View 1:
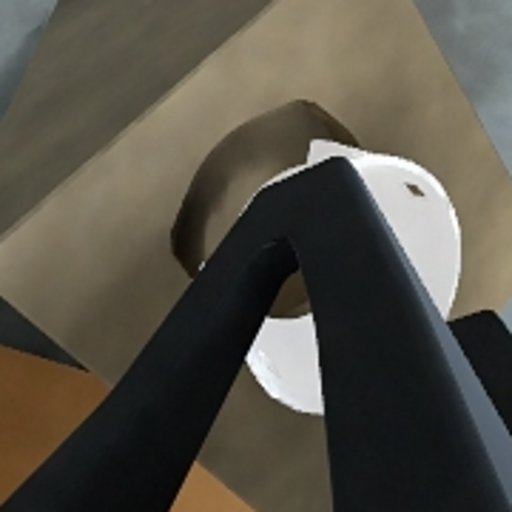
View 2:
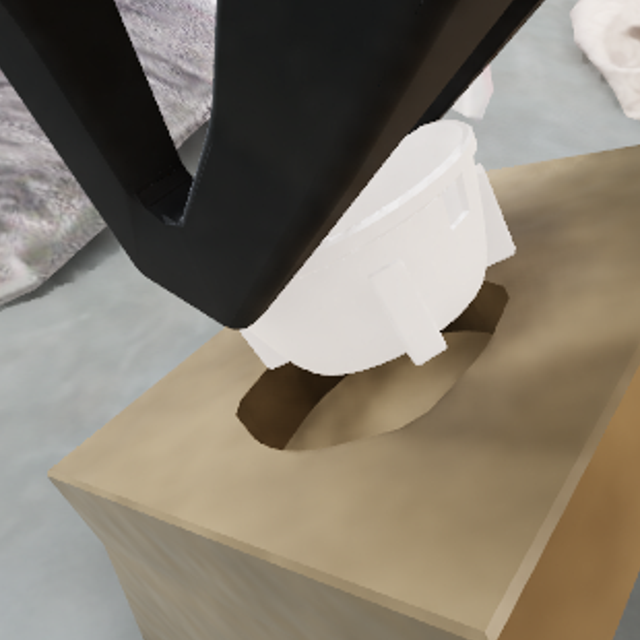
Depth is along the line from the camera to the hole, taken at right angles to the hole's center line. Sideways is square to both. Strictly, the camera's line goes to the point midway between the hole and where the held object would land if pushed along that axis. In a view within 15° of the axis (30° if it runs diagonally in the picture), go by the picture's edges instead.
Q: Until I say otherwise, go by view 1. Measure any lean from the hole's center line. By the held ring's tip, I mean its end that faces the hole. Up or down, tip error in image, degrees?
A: Down 2°
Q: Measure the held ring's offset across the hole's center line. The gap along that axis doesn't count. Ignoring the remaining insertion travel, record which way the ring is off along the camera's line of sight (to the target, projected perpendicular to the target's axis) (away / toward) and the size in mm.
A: Away, 4.6 mm
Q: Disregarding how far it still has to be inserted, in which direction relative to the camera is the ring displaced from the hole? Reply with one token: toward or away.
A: away
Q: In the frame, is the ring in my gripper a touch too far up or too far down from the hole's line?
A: down
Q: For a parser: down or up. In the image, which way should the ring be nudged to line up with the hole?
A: up
